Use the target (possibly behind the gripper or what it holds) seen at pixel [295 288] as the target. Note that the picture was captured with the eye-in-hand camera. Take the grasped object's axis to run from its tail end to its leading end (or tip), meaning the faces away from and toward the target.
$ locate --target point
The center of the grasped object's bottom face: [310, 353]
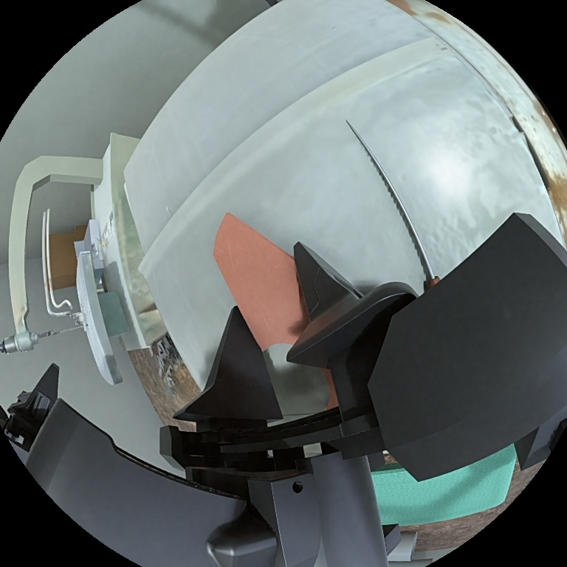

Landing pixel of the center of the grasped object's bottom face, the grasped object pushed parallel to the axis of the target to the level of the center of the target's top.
[322, 336]
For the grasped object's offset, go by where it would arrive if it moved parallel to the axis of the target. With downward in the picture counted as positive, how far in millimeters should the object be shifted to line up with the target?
-29.8 mm
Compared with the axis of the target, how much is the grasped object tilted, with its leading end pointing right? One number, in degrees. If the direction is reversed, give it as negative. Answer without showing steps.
1
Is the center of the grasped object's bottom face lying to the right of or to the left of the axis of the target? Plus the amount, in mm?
Right, 19.5 mm
